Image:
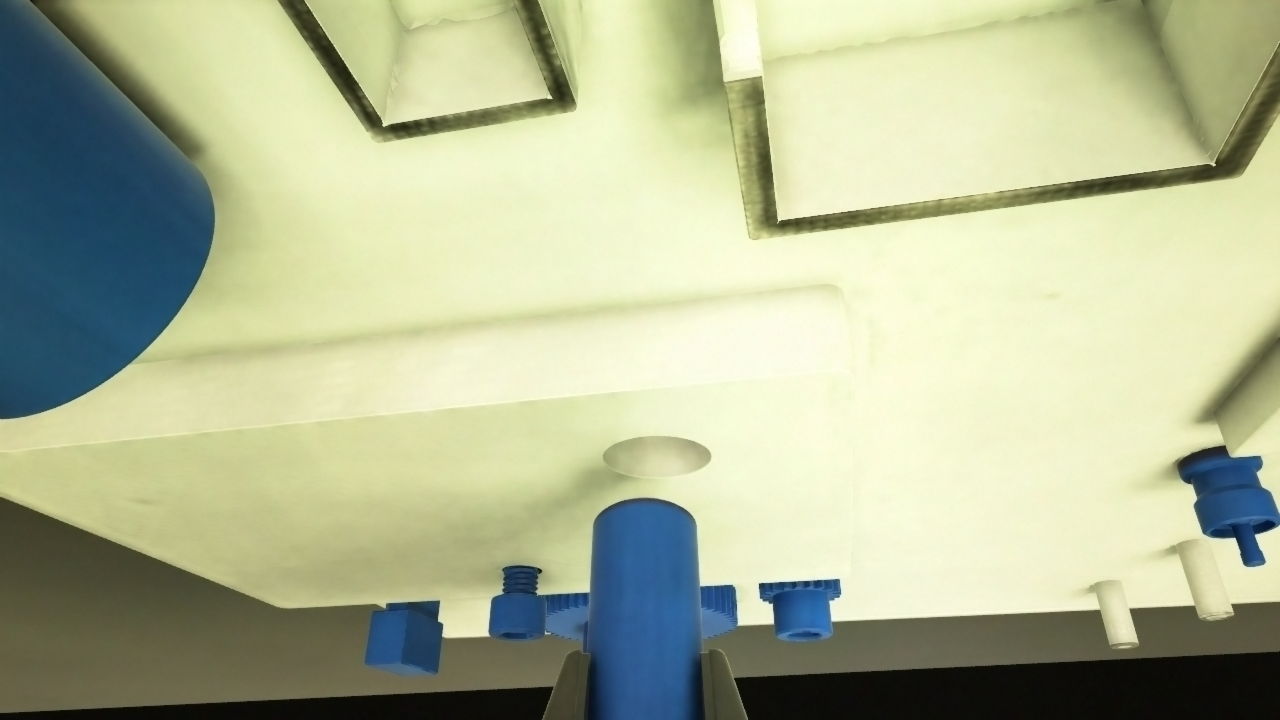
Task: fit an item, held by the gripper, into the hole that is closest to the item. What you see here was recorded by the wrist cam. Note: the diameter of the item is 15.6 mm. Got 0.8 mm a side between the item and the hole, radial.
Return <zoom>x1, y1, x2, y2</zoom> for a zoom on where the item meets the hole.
<zoom>330, 190, 860, 720</zoom>
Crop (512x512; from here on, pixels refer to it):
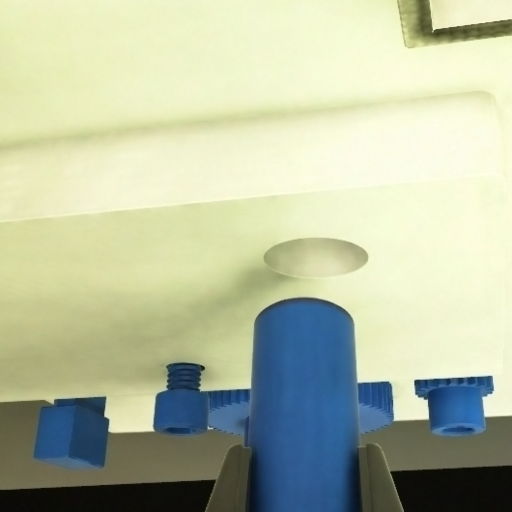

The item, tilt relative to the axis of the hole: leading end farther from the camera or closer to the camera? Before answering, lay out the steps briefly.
If it were straight, the item would be seen about 72° from end-on
It's seen about 56° from end-on
Its back end leans 72 - 56 = 16° closer to the camera, so its leading end points farther from the camera
So: farther

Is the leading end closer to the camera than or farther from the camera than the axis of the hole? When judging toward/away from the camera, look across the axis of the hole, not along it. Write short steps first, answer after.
Leading end at [304, 324], hole at [315, 259]
Gap along the axis ≈ 12.1 mm
Pushed straight in, it lands at [303, 252]
Its miss has a component of 7.1 px closer to the camera
Scale that way ≈ 2.38 px/mm
Offset = 7.1 / 2.38 = 3.0 mm
So: closer

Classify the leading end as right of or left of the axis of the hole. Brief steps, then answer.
Leading end at [304, 324], hole at [315, 259]
Gap along the axis ≈ 12.1 mm
Pushed straight in, it lands at [303, 252]
Its miss has a component of 11.8 px left
Scale that way ≈ 6.05 px/mm
Offset = 11.8 / 6.05 = 2.0 mm
So: left
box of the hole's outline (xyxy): [264, 238, 368, 278]
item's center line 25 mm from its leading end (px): [304, 482]
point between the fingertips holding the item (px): [311, 475]
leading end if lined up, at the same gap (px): [316, 330]
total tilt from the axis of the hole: 16 degrees
